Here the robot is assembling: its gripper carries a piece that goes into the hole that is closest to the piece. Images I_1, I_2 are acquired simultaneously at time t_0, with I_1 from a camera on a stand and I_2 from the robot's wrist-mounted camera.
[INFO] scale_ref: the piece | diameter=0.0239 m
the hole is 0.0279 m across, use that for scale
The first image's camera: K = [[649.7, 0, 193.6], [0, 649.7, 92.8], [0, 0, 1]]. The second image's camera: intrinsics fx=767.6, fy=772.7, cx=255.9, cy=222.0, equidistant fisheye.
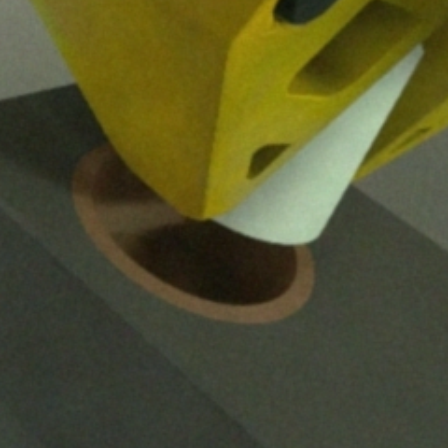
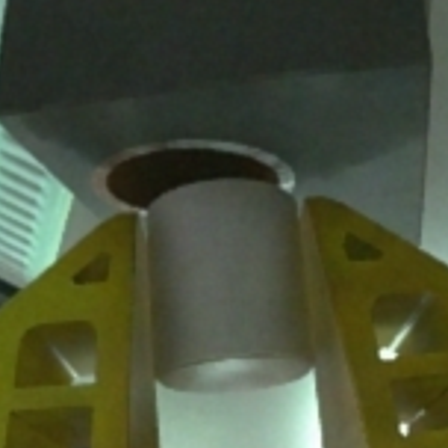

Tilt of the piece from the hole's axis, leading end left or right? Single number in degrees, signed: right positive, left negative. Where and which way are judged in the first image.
2
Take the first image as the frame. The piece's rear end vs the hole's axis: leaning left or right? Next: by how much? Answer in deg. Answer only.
Left, 2°
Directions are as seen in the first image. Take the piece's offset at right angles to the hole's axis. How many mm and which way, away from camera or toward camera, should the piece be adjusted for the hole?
4.0 mm toward the camera.
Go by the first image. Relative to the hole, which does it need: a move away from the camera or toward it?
toward
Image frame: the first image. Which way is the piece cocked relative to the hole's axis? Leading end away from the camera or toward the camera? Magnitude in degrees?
Toward, 5°
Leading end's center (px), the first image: (236, 182)
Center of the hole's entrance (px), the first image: (197, 218)
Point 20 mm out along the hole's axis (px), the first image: (268, 85)
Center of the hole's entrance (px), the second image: (192, 185)
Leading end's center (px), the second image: (222, 214)
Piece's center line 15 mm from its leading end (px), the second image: (229, 305)
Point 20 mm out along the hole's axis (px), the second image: (193, 308)
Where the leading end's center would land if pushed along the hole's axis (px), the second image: (221, 185)
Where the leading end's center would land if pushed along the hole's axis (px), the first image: (220, 212)
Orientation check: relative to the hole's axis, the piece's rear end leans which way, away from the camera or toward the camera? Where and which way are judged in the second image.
Toward
